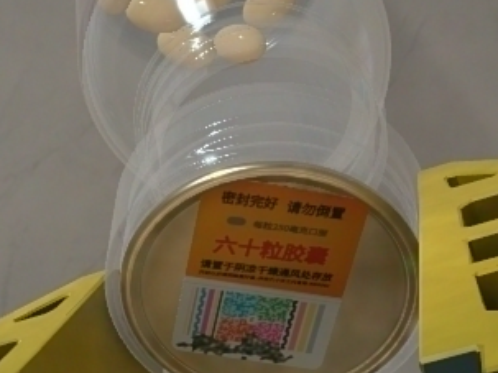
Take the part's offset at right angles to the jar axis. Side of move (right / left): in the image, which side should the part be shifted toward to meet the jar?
Right
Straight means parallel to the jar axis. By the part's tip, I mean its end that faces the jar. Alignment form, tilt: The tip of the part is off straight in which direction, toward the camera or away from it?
The tip is off straight by 2° toward the camera.
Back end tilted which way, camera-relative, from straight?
Away from the camera.
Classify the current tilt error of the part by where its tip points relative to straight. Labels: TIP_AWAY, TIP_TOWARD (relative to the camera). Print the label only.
TIP_TOWARD
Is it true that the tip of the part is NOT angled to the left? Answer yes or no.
yes
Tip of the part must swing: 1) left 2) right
1
